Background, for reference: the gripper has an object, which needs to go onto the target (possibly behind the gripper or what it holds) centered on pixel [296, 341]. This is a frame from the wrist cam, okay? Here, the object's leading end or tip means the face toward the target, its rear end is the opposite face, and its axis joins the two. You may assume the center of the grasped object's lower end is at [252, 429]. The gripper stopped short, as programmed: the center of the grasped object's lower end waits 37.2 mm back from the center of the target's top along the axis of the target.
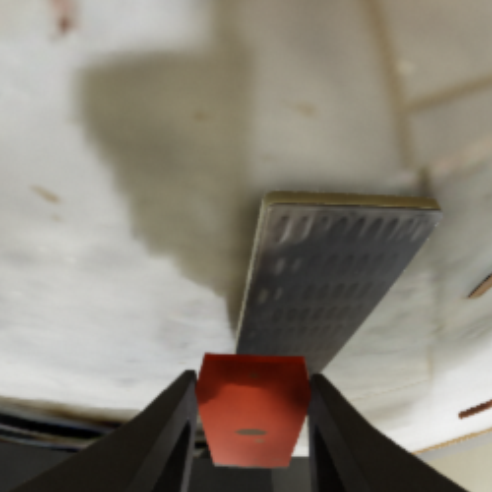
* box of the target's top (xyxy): [226, 203, 448, 393]
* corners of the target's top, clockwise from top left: [264, 203], [448, 210], [307, 388], [226, 393]
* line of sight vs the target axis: 69°
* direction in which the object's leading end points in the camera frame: [0.05, -0.67, 0.74]
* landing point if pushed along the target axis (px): [244, 336]
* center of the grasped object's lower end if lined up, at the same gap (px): [308, 427]

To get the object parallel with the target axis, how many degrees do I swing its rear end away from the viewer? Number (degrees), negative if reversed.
13

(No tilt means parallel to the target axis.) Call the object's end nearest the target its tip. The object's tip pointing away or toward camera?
away

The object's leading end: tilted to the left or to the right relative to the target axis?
right

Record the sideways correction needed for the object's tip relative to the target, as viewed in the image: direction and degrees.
Left, 6°

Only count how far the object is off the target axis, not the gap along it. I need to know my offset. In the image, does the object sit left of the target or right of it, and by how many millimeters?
Left of it, 21 mm

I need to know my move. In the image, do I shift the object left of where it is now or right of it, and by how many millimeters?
Right of it, 21 mm

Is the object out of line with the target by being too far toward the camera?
Yes

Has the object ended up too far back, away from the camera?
No

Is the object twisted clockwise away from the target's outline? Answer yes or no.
No
